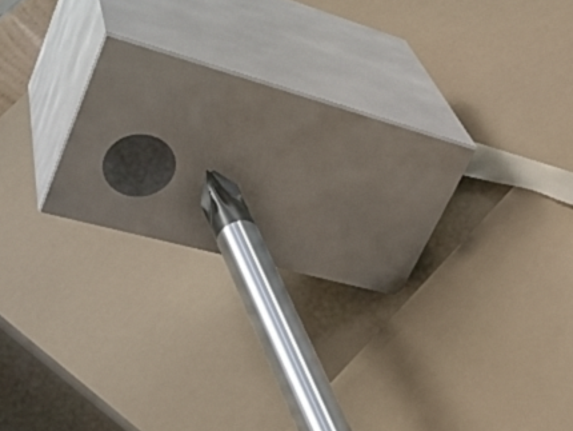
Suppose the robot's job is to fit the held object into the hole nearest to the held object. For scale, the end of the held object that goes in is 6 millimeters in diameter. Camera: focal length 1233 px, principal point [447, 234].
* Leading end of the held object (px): [209, 173]
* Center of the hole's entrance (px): [139, 165]
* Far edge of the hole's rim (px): [147, 195]
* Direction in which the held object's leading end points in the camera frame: [-0.40, -0.66, 0.63]
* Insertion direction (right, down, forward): [-0.30, -0.54, 0.79]
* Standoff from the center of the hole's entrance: 3 mm
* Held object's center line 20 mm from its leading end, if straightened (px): [232, 247]
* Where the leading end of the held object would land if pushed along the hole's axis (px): [206, 164]
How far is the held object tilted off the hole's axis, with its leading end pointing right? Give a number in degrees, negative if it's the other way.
-5
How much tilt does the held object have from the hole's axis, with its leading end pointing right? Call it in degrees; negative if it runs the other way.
-5
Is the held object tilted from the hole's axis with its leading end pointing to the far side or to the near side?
Near side
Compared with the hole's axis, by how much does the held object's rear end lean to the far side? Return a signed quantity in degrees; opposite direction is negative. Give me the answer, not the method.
+12
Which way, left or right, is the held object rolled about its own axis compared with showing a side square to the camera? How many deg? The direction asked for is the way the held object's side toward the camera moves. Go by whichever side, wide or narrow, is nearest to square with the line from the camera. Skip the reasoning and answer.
33° right
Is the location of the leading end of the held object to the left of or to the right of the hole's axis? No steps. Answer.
Right
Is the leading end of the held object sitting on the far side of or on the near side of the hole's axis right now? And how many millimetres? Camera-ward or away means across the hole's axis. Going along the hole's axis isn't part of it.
3 mm to the far side
